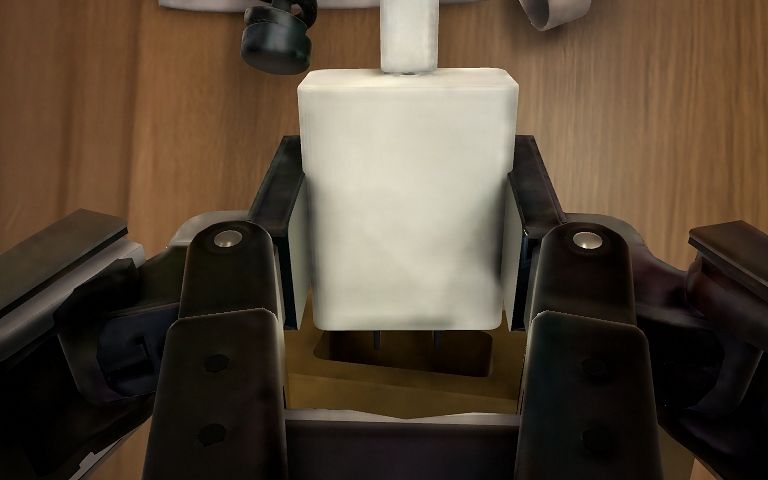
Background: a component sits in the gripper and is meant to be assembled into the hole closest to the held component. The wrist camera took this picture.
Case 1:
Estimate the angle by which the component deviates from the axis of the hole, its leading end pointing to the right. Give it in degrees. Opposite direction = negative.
3

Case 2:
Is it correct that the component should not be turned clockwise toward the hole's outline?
No

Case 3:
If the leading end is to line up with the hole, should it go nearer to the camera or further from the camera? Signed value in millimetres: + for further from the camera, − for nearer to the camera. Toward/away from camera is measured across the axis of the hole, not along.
7.9

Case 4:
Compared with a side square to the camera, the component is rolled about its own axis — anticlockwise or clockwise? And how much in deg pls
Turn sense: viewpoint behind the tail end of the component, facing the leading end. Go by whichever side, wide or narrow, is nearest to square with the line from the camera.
1 degree anticlockwise

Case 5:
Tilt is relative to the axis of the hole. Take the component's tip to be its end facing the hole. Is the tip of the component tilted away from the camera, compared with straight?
Yes

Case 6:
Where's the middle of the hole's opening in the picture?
(405, 344)

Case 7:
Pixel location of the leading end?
(406, 342)

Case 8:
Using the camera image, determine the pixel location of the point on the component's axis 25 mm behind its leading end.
(406, 235)

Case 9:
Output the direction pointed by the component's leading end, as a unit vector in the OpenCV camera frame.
[0.01, 0.91, 0.41]

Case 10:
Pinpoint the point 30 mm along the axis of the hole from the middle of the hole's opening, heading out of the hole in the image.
(413, 219)

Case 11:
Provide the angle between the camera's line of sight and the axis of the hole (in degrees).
62

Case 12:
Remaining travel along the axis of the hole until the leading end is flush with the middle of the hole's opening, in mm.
4.7 mm

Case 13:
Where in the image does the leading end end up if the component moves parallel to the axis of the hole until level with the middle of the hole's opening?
(405, 361)

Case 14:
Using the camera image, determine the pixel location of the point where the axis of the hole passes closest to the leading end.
(407, 326)

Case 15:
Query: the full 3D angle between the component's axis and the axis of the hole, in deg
7
